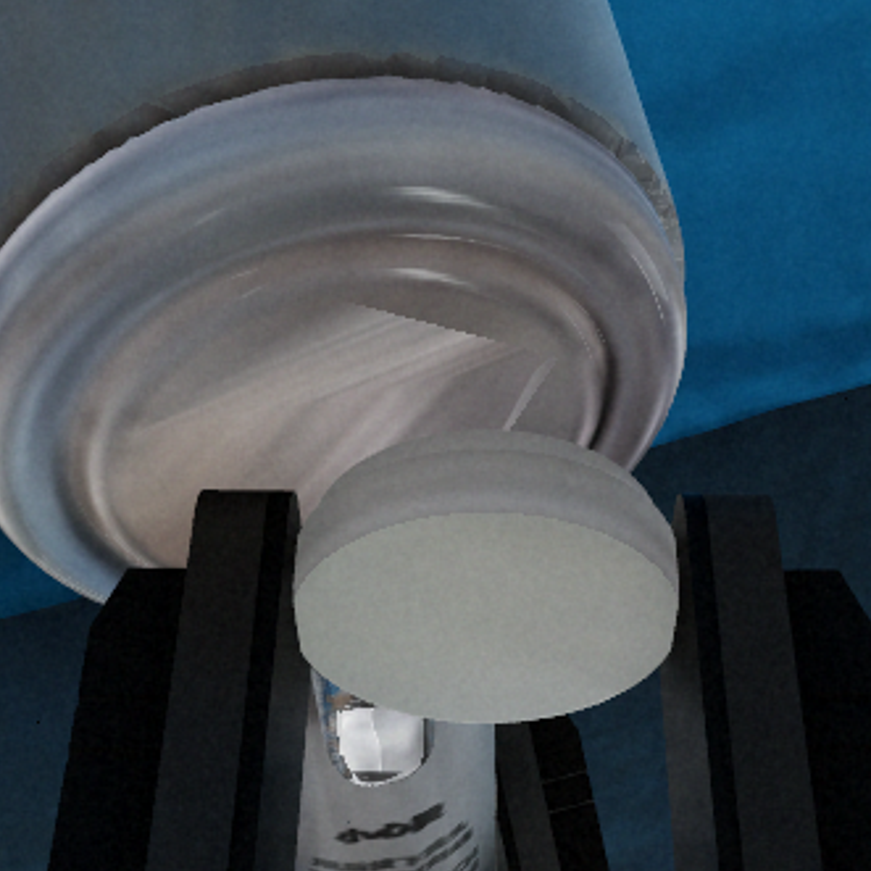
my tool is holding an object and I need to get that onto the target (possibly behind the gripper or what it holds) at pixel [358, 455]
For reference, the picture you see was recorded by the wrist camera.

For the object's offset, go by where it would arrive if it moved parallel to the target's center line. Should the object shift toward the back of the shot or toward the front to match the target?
Toward the front
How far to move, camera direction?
9 mm toward the camera.
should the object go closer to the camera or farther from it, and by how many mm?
closer to the camera, 9 mm
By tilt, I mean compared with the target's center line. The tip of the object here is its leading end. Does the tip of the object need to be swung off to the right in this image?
No.
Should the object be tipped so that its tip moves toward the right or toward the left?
Its tip should move toward the left.
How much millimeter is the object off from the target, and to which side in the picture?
8 mm to the right
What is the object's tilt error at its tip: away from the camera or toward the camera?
The tip is off by 2° away from the camera.
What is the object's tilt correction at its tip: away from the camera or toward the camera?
The tip needs 2° toward the camera.
